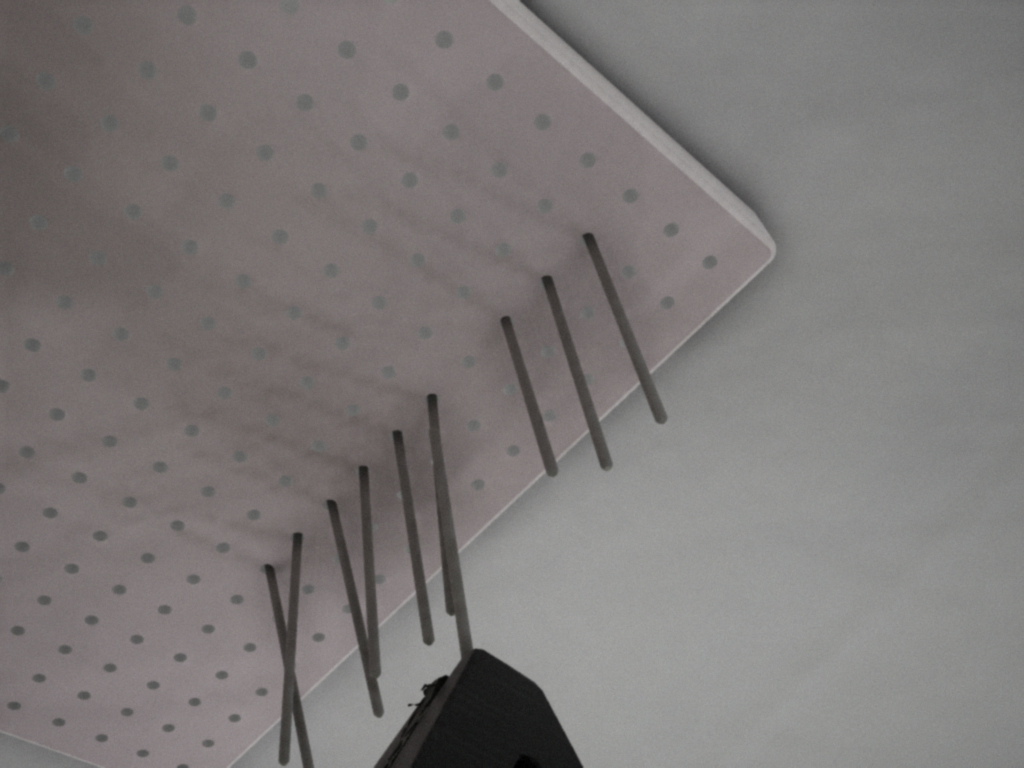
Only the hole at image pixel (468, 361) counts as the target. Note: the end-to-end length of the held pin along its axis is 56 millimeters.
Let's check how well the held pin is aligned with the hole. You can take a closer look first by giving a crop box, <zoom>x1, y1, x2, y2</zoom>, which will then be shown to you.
<zoom>240, 300, 510, 570</zoom>
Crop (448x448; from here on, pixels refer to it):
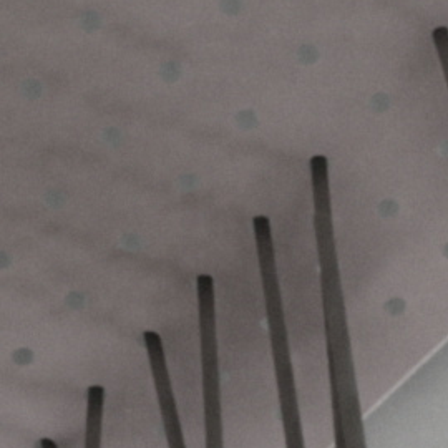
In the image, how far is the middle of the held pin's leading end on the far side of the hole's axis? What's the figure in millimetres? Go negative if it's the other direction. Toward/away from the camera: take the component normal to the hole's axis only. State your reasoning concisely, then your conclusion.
Leading end at (321, 213), hole at (379, 102)
Gap along the axis ≈ 18.5 mm
Pushed straight in, it lands at (305, 100)
Its miss has a component of 14.5 px nearer to the camera
Scale that way ≈ 7.93 px/mm
Offset = 14.5 / 7.93 = 1.8 mm
Final answer: -1.8
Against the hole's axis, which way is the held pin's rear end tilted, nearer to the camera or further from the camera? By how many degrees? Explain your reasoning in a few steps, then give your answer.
Leading end at (321, 213)
20 mm back along its center line: (344, 369)
If it were straight, that would be at (341, 357)
The difference has a component of 12.7 px further from the camera
At about 8.47 px/mm, that's 12.7 / 8.47 = 1.5 mm
Its rear end leans asin(1.5 / 20) = 4° that way, so its leading end points nearer to the camera
Final answer: Further, 4 degrees
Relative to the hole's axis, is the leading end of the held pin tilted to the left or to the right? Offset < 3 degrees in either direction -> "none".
none
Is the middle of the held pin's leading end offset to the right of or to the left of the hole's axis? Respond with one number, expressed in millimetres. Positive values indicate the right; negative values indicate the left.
-7.5
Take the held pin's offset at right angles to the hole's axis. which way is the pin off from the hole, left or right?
left
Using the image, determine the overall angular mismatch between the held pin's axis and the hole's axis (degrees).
4 degrees
